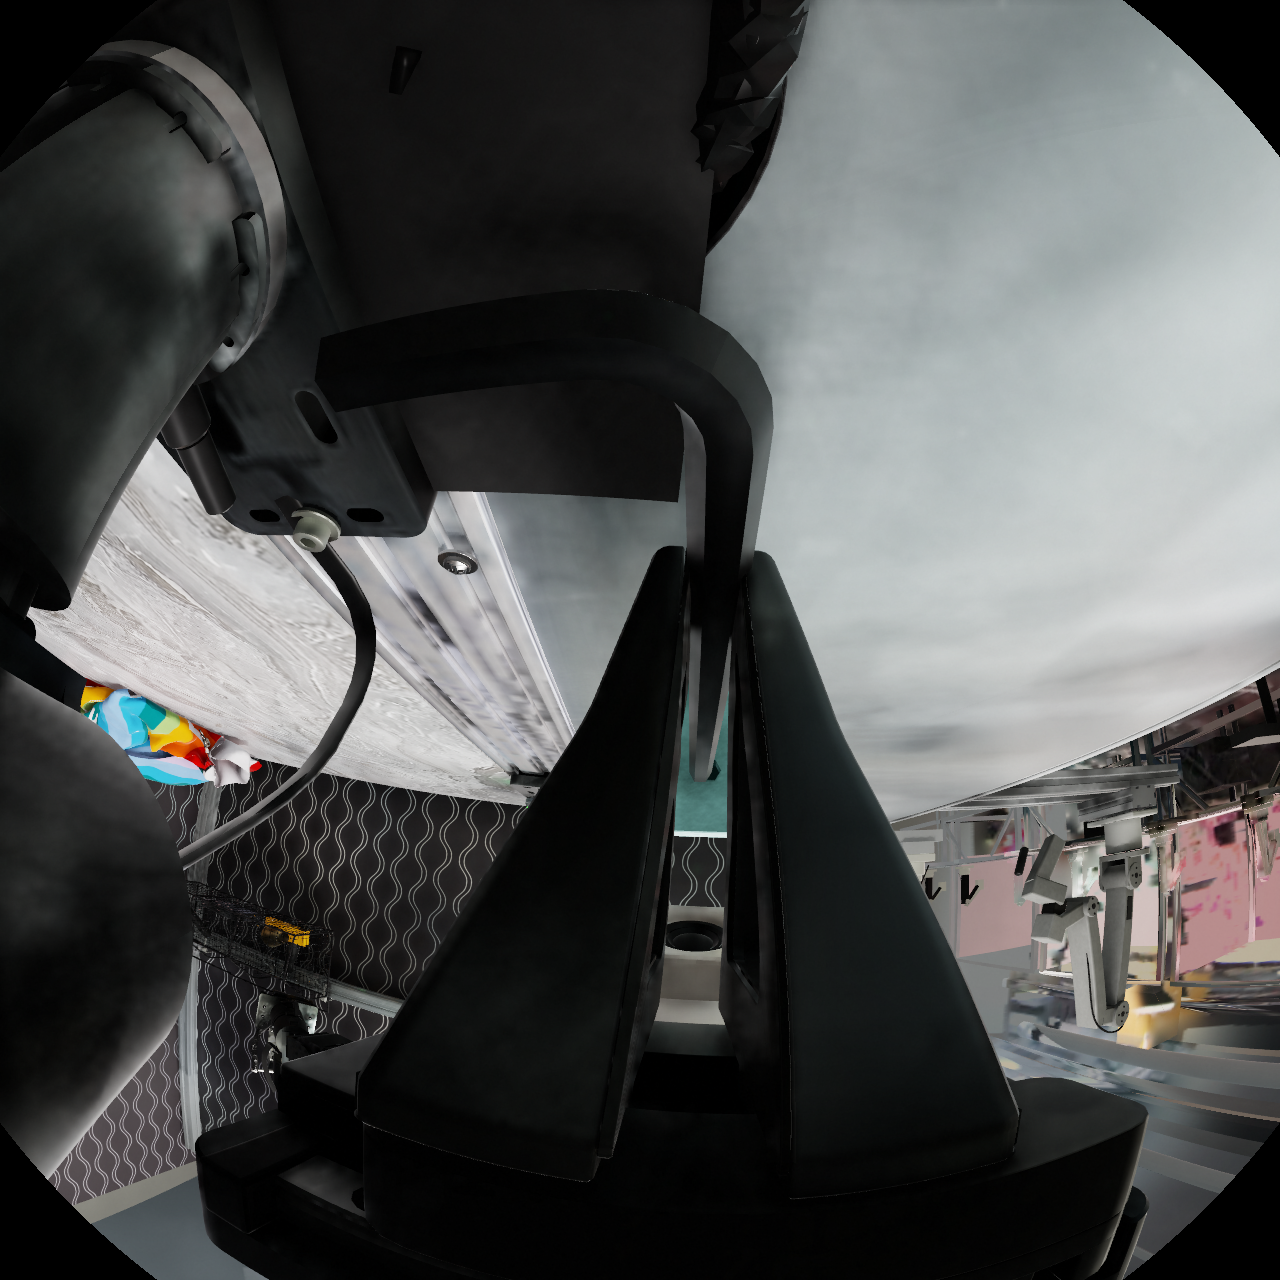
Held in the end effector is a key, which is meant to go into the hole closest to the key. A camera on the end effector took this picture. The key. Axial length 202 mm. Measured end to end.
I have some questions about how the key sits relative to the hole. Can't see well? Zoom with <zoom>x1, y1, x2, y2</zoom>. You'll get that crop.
<zoom>660, 720, 760, 820</zoom>
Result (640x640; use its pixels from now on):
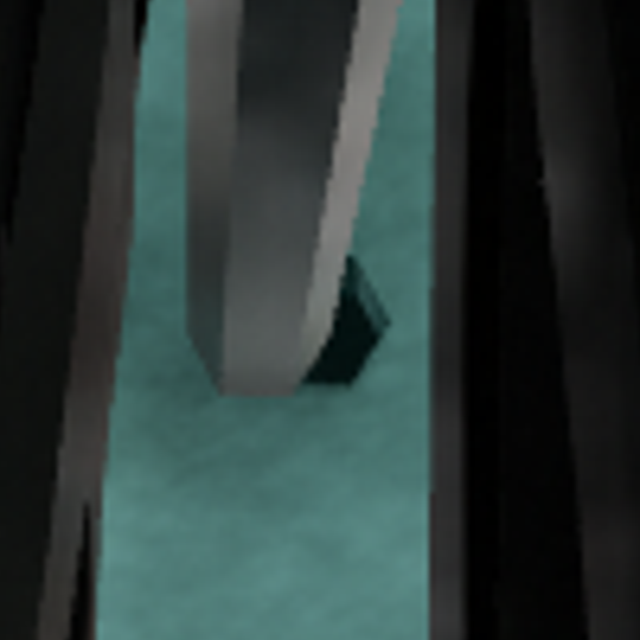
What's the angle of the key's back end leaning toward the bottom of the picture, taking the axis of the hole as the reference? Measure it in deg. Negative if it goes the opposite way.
1
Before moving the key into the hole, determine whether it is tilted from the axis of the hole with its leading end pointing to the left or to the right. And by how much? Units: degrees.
left, 3°
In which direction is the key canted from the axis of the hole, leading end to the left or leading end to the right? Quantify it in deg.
left, 3°
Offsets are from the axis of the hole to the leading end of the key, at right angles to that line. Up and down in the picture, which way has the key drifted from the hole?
Down
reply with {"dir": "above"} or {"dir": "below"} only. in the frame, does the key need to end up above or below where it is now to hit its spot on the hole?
{"dir": "above"}
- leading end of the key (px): (257, 336)
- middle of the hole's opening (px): (315, 320)
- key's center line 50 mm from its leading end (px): (274, 159)
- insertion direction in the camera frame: [0.14, 0.42, 0.90]
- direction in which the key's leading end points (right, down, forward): [0.09, 0.41, 0.91]
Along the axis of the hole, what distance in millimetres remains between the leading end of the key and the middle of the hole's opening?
Unclear from nearly end-on: about 0 to 7 mm. A side view would help.
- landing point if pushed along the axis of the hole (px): (258, 340)
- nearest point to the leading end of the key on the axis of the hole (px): (314, 316)
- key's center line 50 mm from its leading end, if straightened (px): (217, 147)
